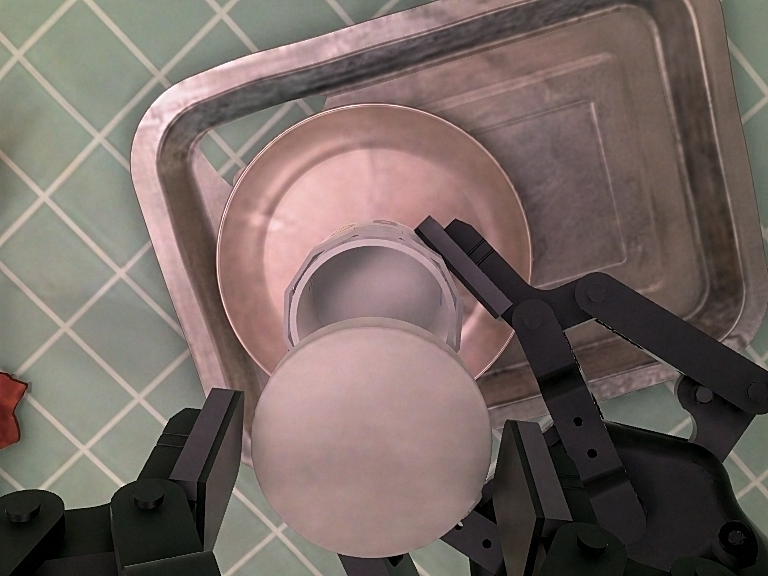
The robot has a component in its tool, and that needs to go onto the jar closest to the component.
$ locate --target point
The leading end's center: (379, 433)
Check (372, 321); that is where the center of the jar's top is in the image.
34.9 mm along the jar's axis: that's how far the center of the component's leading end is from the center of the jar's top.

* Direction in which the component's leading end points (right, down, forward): [0.00, -0.15, 0.99]
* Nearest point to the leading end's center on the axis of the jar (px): (371, 358)
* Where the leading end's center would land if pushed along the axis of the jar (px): (379, 384)
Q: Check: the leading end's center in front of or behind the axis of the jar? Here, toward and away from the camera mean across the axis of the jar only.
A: Behind
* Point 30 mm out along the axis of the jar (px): (371, 352)
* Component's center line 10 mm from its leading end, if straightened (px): (378, 451)
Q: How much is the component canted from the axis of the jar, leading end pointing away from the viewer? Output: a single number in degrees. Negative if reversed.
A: 3
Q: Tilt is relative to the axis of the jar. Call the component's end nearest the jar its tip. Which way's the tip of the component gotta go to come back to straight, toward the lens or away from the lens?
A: Toward
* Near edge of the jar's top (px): (374, 238)
